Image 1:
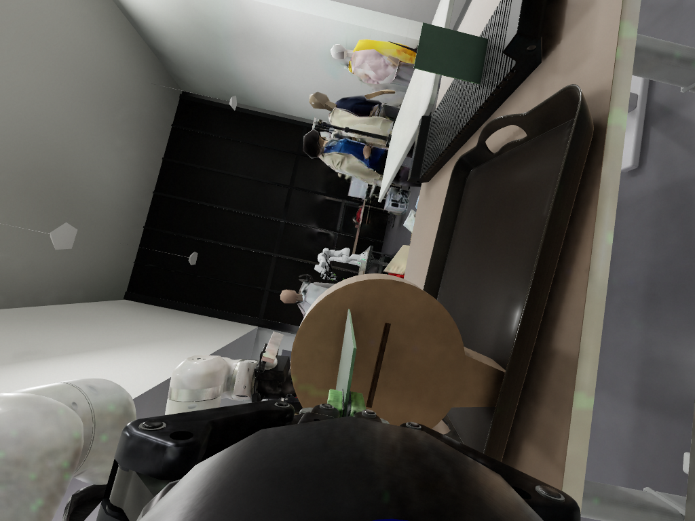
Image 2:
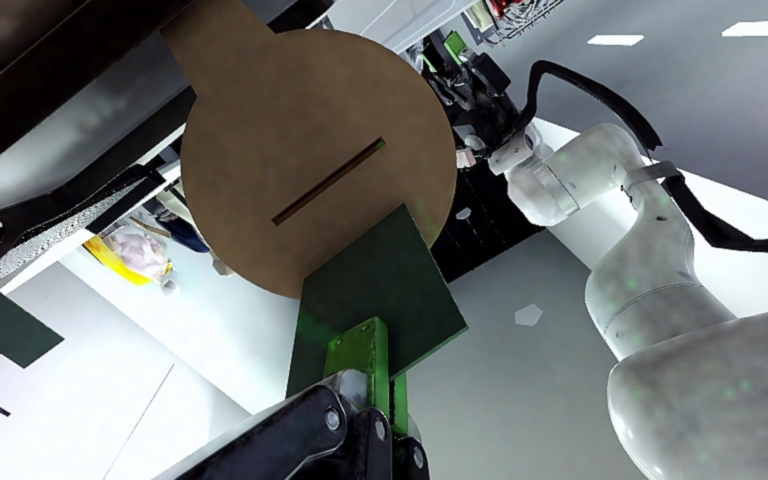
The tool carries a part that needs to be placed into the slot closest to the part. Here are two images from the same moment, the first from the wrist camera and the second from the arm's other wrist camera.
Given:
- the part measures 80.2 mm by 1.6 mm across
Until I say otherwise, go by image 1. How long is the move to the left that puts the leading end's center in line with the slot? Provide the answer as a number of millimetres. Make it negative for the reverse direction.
-31.2

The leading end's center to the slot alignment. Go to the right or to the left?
right

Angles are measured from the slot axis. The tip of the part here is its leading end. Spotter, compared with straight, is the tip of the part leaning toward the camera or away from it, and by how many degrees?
Away from the camera, 5.6°

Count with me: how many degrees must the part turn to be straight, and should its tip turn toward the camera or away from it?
5.6 degrees, toward the camera.

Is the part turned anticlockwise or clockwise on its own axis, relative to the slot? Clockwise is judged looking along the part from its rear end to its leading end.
anticlockwise

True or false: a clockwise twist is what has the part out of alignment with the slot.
False

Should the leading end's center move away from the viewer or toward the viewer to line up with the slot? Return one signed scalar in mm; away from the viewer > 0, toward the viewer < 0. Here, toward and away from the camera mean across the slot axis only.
21.9
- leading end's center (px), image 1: [342, 353]
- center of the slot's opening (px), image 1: [378, 365]
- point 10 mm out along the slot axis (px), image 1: [379, 370]
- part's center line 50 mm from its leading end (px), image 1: [342, 374]
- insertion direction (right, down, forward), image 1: [-0.01, -0.09, 1.00]
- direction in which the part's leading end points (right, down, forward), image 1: [-0.02, 0.01, 1.00]
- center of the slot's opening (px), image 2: [328, 182]
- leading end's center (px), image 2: [353, 242]
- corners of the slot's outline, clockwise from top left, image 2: [270, 219], [381, 136], [386, 143], [276, 226]
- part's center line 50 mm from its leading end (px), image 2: [357, 284]
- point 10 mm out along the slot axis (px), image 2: [328, 185]
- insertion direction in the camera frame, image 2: [-0.18, -0.34, 0.92]
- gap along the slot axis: 12.2 mm
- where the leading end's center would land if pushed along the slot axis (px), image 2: [351, 236]
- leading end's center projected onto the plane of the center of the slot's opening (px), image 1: [342, 348]

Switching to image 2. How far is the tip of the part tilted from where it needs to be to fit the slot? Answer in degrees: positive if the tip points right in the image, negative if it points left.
+4.8°

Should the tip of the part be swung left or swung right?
It should be swung left.
